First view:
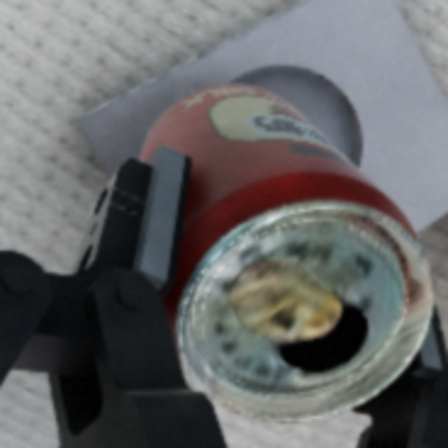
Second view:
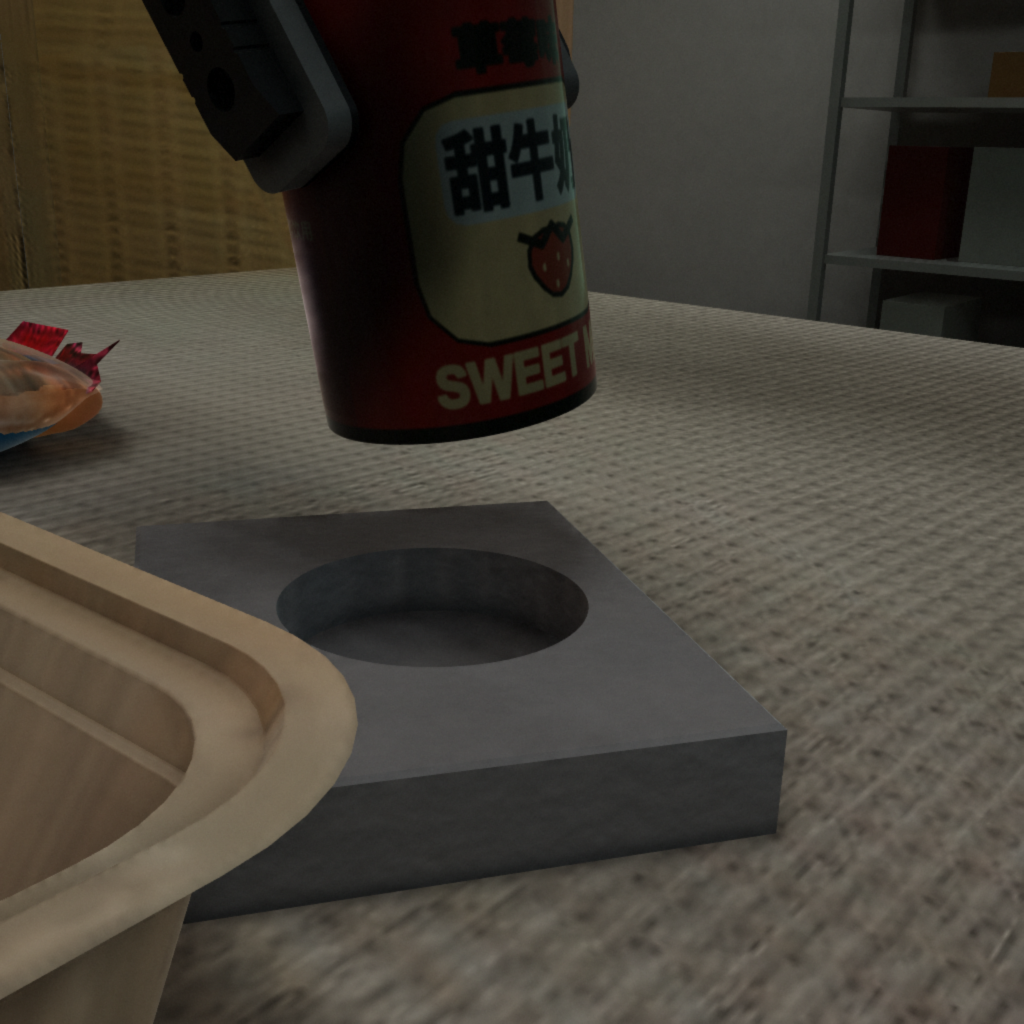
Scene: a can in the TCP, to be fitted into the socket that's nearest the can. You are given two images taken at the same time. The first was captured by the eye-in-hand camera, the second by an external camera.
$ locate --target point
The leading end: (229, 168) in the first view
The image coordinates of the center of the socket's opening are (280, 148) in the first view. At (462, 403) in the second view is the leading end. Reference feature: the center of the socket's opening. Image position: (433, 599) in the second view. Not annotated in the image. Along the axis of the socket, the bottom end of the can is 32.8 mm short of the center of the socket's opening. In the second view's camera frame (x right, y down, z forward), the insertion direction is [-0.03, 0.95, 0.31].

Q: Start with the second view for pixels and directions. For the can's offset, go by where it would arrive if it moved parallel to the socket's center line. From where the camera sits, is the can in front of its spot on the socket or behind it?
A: behind
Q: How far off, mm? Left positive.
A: -5.1 mm
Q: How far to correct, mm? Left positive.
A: 5.1 mm
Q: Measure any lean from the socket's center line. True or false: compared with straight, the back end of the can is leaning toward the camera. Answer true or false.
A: true
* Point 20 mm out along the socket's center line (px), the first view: (291, 158)
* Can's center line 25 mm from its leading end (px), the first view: (245, 200)
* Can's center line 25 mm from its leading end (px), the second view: (443, 274)
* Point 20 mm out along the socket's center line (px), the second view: (434, 496)
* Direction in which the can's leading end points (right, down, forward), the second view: [0.13, 0.93, 0.35]
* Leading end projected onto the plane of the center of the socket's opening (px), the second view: (460, 562)
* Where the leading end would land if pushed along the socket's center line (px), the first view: (219, 149)
